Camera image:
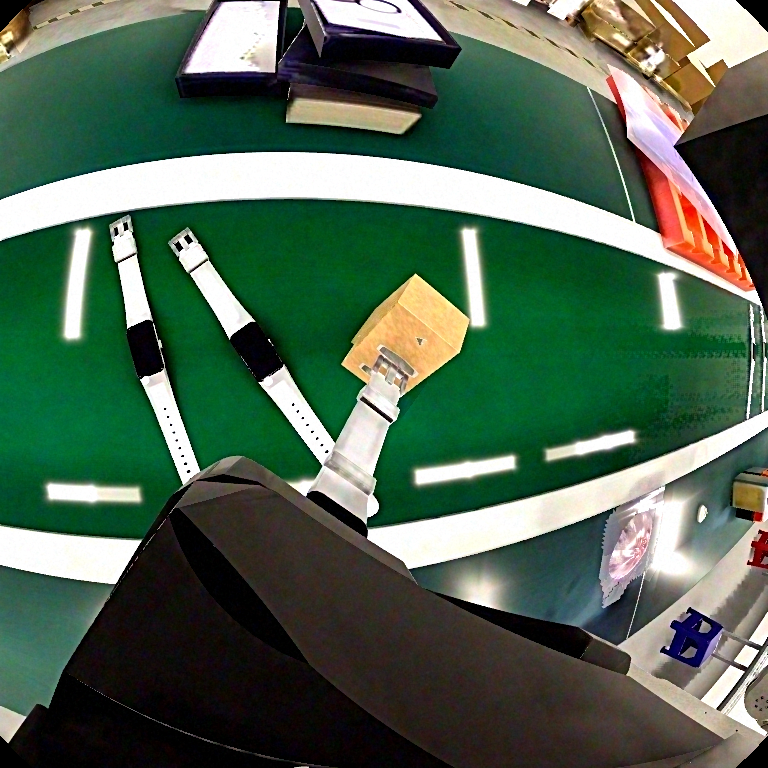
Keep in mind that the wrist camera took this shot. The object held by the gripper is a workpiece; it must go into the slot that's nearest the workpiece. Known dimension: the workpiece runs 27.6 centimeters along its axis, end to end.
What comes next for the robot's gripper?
Swing the workpiece's back end 14° away from the viewer, pivoting on its leading end. Then push it straight in.
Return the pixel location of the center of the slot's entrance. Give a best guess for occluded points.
(398, 360)
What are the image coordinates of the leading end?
(394, 365)
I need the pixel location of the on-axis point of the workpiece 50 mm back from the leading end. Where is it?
(368, 421)
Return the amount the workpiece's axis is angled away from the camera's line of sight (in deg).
32°
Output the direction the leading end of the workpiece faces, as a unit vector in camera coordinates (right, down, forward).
[0.25, -0.52, 0.82]
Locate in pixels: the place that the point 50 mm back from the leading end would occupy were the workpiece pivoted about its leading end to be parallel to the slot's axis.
(358, 436)
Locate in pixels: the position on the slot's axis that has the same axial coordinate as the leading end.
(395, 367)
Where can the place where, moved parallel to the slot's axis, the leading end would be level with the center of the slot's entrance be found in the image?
(397, 359)
